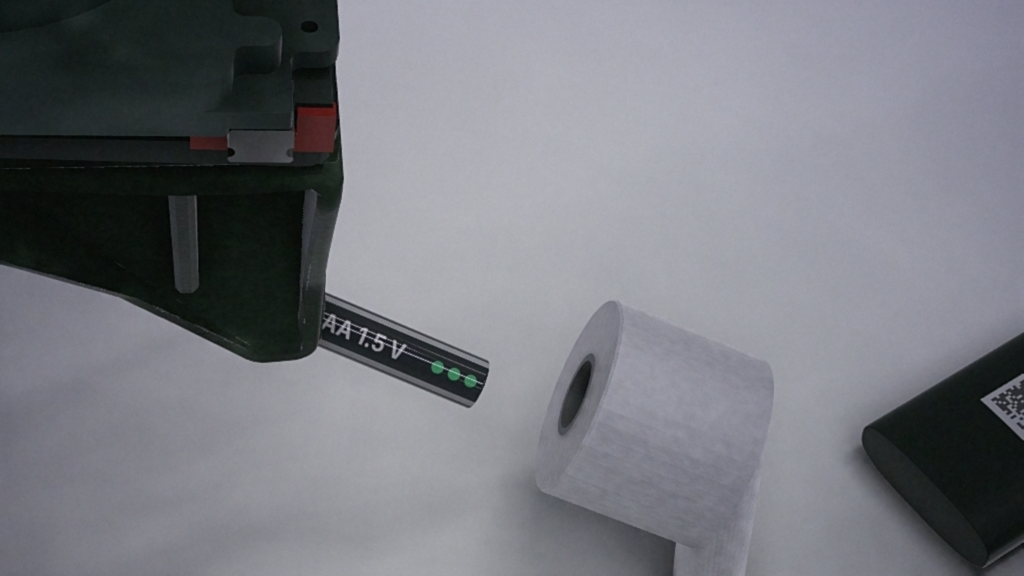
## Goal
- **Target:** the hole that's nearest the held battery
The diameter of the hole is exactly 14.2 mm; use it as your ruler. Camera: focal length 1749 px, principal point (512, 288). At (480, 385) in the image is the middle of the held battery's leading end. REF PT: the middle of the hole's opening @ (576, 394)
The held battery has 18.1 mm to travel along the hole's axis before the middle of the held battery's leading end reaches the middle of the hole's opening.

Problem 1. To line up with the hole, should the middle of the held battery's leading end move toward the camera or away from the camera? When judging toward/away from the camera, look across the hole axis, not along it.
toward
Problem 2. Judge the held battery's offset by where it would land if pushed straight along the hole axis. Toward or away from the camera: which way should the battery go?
Toward the camera
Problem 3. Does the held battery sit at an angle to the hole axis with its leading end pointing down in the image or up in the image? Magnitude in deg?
down, 1 degree
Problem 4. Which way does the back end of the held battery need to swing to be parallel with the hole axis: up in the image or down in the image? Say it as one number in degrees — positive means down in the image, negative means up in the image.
1
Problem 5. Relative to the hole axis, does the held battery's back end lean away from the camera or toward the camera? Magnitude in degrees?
toward, 3 degrees
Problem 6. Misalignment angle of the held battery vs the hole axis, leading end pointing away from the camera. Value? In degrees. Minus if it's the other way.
3
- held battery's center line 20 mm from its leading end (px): (387, 346)
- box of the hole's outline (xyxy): [561, 360, 591, 428]
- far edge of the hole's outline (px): (568, 391)
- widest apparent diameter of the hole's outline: 73 px
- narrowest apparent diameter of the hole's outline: 17 px
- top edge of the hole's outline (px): (589, 360)
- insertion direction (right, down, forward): [0.91, 0.36, 0.18]
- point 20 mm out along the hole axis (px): (482, 357)
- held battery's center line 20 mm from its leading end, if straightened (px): (385, 348)
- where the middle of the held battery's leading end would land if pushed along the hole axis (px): (564, 417)
